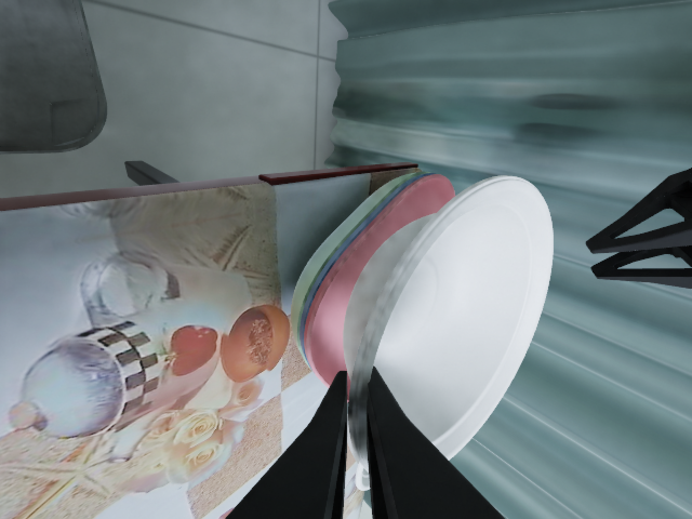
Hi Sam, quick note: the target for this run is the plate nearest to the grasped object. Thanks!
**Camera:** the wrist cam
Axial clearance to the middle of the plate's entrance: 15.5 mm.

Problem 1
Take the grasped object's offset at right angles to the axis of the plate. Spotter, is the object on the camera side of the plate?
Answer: Yes
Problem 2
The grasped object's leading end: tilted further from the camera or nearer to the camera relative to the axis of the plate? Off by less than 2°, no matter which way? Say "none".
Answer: Further
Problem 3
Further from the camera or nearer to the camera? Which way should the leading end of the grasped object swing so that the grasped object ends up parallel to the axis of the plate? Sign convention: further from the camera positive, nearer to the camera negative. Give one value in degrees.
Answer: -12
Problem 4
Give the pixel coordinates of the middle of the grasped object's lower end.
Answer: (403, 301)
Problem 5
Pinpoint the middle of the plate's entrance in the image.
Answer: (402, 299)
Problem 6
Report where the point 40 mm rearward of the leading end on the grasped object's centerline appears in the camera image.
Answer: (471, 336)
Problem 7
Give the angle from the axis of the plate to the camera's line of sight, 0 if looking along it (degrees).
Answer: 66°
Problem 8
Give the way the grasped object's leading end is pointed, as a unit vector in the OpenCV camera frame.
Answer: [-0.60, -0.28, 0.75]
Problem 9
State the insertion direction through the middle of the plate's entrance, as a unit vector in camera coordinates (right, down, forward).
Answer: [-0.71, -0.36, 0.60]
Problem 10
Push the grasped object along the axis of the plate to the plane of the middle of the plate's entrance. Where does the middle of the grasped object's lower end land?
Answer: (381, 289)
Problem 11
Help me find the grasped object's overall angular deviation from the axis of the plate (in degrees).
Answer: 12°
